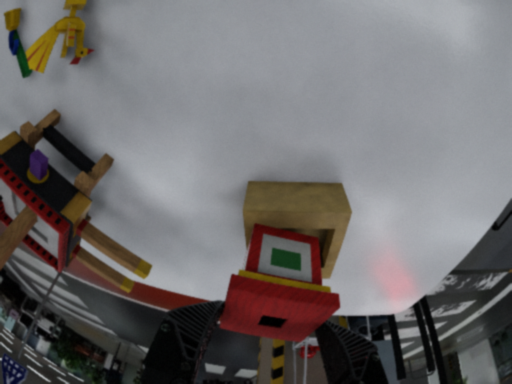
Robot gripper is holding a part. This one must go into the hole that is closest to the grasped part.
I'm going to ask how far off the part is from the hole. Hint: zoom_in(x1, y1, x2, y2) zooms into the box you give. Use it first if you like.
zoom_in(200, 160, 410, 370)
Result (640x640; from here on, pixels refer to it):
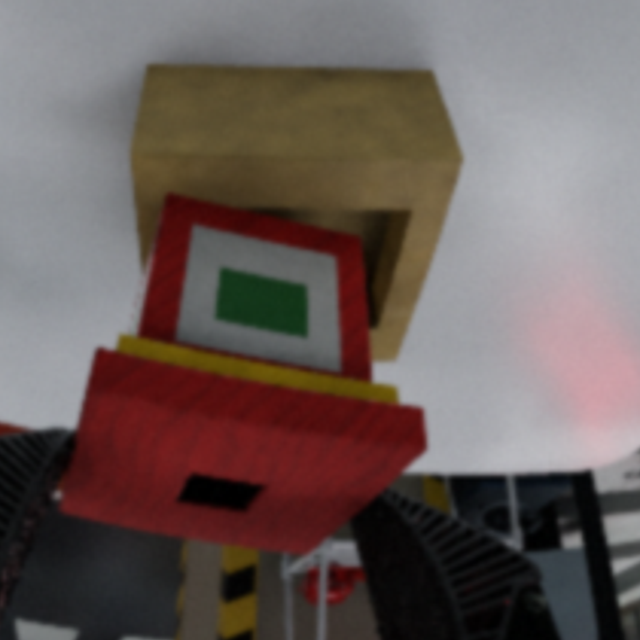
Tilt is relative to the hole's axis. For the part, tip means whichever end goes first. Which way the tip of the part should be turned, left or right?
It should be turned to the left.
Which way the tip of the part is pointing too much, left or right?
It points too much to the right.
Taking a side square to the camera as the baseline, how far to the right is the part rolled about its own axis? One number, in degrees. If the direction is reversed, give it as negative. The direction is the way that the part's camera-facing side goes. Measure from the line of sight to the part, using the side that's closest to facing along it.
13
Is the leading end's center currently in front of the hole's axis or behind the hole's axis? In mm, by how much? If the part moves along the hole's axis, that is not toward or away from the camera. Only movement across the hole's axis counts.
in front, 2 mm
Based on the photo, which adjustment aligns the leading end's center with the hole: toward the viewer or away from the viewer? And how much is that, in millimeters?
away, 2 mm
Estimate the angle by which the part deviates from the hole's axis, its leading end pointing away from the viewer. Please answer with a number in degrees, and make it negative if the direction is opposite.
2
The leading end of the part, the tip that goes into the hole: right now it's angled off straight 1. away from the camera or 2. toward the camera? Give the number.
1
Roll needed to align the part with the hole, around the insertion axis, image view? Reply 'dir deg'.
ccw 14
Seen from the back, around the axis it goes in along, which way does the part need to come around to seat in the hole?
Counterclockwise
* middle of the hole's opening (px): [300, 275]
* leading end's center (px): [239, 277]
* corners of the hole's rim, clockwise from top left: [205, 206], [412, 209], [377, 328], [205, 326]
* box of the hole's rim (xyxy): [205, 206, 412, 328]
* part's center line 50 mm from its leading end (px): [226, 428]
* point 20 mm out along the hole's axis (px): [303, 330]
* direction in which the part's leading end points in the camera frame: [0.13, -0.56, 0.82]
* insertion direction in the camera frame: [0.08, -0.60, 0.80]
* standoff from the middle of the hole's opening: 2 mm
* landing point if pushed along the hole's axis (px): [239, 271]
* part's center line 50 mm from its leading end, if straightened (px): [234, 432]
